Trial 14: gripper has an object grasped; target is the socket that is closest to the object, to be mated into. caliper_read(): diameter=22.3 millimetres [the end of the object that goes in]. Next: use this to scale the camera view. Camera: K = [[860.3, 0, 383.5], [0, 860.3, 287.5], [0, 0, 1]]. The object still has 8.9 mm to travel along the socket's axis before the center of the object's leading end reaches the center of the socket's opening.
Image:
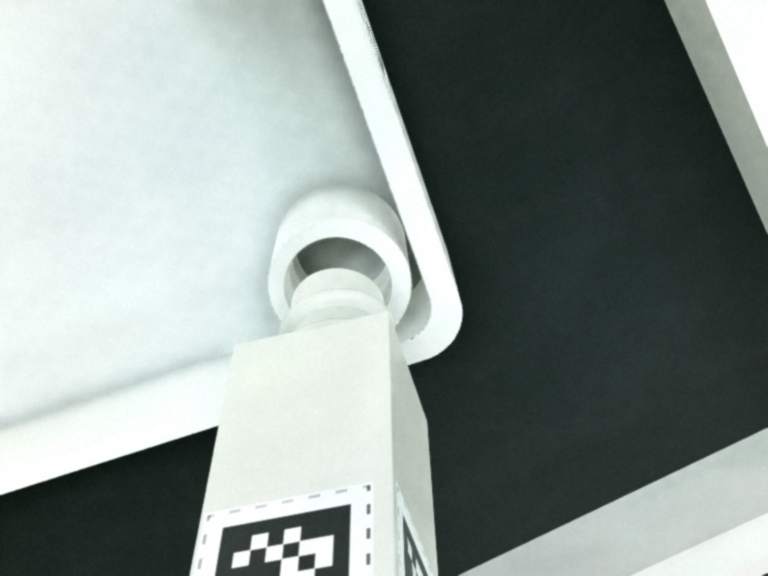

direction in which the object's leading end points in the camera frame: [-0.01, -0.60, 0.80]
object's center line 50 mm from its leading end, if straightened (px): (333, 433)
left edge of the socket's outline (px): (283, 284)
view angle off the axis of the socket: 24 deg
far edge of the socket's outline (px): (335, 334)
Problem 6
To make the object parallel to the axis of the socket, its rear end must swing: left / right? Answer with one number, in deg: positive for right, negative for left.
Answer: 0
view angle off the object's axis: 38 deg
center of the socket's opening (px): (337, 287)
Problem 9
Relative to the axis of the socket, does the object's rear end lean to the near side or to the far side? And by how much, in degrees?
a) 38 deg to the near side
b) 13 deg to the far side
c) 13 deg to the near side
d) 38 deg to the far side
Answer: b
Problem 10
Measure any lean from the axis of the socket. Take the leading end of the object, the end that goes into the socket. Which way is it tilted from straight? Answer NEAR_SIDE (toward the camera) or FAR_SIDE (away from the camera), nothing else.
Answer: NEAR_SIDE
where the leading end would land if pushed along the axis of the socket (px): (339, 286)
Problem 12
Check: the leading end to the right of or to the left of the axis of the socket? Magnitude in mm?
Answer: 0 mm
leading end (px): (338, 303)
